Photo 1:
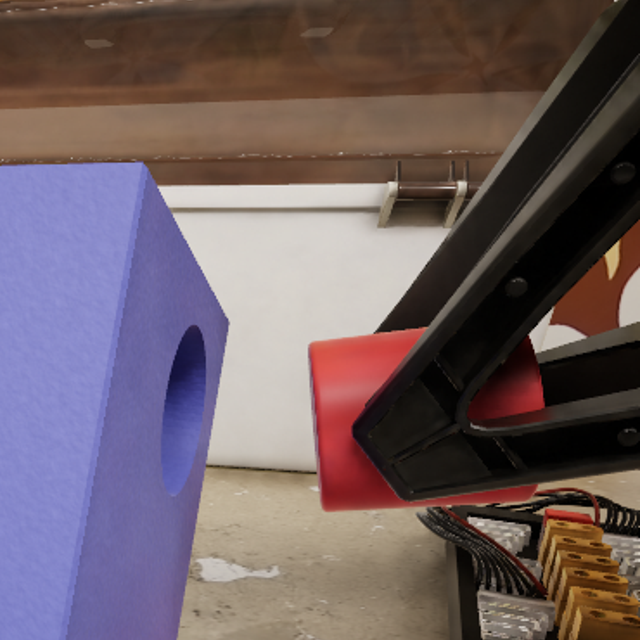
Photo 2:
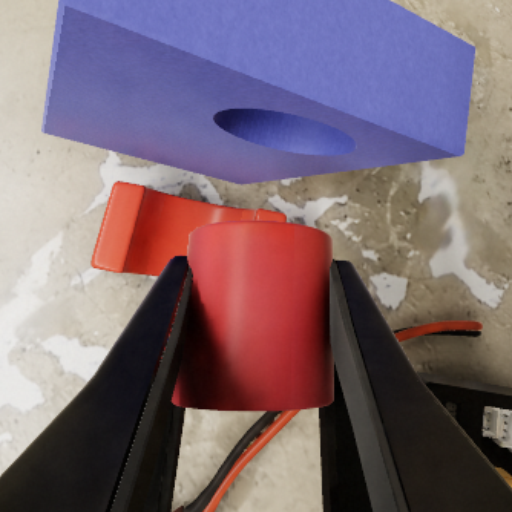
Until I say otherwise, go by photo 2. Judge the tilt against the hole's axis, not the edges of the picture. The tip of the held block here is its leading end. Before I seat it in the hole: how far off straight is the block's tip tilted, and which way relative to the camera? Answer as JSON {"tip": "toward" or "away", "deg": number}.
{"tip": "away", "deg": 10}
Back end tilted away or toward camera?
toward
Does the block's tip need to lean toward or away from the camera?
It needs to lean toward the camera.
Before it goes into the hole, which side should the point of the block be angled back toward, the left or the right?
It should be angled back toward the right.
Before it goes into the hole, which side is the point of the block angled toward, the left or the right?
It's angled toward the left.
